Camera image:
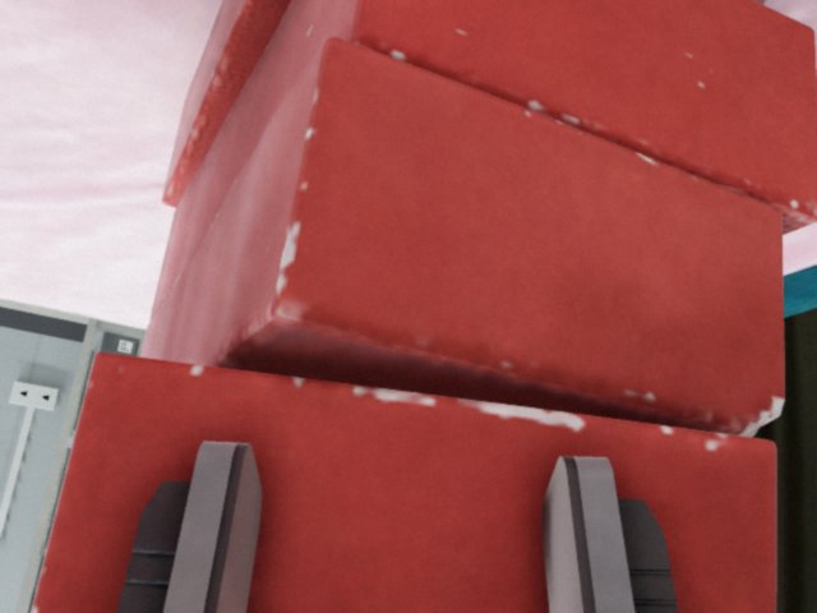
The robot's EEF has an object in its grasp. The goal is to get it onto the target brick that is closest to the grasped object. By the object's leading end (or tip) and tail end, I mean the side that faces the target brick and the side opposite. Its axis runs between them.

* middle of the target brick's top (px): (347, 450)
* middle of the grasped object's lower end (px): (414, 469)
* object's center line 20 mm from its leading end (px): (405, 536)
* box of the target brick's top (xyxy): [119, 317, 805, 495]
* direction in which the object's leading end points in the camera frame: [0.13, -0.95, 0.29]
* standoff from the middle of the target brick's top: 3 mm
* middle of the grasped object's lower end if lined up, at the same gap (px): (345, 460)
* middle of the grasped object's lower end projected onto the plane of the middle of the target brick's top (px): (415, 458)
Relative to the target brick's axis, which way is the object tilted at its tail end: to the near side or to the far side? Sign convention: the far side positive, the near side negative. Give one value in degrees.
1
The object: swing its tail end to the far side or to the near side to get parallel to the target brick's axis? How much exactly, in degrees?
1 degree to the near side
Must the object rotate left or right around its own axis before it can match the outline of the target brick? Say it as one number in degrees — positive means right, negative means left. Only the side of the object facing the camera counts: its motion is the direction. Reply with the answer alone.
22
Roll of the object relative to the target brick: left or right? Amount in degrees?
22 degrees left
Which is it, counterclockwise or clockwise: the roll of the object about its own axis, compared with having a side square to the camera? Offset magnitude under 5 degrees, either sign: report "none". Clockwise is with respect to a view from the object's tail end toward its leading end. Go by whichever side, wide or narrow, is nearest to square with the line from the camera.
none
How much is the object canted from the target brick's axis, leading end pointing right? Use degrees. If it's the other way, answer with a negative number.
0
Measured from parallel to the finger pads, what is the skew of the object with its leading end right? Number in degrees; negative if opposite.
5
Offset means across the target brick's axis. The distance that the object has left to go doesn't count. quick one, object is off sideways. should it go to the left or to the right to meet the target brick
to the left
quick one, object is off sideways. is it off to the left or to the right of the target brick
to the right
